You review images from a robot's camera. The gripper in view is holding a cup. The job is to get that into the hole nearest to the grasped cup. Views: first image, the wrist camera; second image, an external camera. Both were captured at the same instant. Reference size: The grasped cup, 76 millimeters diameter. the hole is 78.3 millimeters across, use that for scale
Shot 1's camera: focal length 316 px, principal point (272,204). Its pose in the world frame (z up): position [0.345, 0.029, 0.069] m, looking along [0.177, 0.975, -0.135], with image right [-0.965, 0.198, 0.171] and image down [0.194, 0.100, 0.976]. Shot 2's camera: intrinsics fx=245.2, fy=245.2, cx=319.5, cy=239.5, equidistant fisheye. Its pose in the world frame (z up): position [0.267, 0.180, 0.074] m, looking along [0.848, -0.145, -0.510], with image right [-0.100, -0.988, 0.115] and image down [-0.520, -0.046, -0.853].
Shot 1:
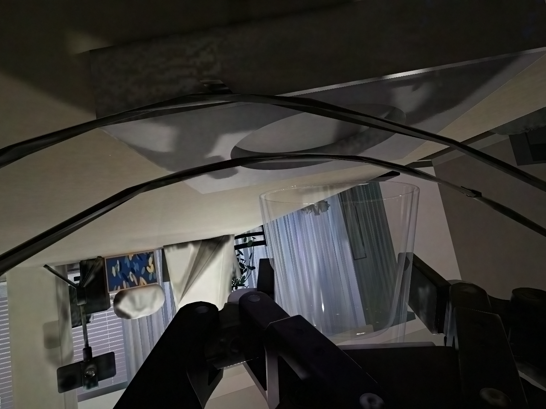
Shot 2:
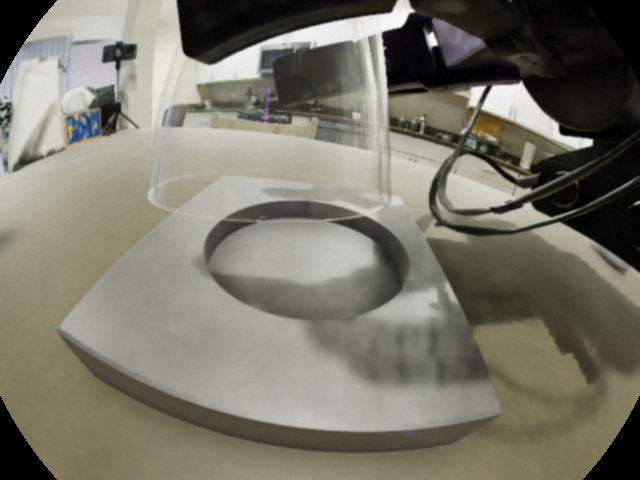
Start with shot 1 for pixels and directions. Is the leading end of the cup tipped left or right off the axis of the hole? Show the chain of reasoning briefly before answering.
Leading end at (335,194)
50 mm back along its center line: (339,298)
If it were straight, that would be at (355,297)
The difference has a component of 16.0 px left
At about 2.14 px/mm, that's 16.0 / 2.14 = 7.5 mm
Its back end leans asin(7.5 / 50) = 9° that way, so its leading end points right
Final answer: right
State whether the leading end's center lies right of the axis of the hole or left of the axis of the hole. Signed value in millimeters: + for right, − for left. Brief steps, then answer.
Leading end at (335,194), hole at (315,144)
Gap along the axis ≈ 22.5 mm
Pushed straight in, it lands at (326,151)
Its miss has a component of 9.1 px right
Scale that way ≈ 2.11 px/mm
Offset = 9.1 / 2.11 = 4.3 mm
Final answer: 4.3
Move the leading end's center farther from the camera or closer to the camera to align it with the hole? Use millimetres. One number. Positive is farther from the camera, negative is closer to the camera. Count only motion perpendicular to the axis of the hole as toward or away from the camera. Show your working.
Shot 1: leading end at (335,194), hole at (315,144)
Shot 2: leading end at (268,184), hole at (308,240)
Let g be the gap along the axis, d the offset away from shot 1's camera, and s the offset to the right in shot 1
s ≈ 4.3 mm
In shot 1 it looks 25.9 mm out along the axis: 0.96 g + 0.29 d = 25.9
In shot 2 it looks -14.6 mm across the axis (right is positive): -0.99 d + 0.12 s = -14.6
Solving: g = 22.4 mm, d = 15.3 mm
Final answer: -15.3
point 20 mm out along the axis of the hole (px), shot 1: (323,186)
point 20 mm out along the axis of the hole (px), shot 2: (314,190)
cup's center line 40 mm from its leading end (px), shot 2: (279,62)
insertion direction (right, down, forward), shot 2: [-0.11, 0.85, 0.51]
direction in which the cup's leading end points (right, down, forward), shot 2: [-0.10, 0.92, 0.38]
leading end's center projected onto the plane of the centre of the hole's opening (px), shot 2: (267,244)
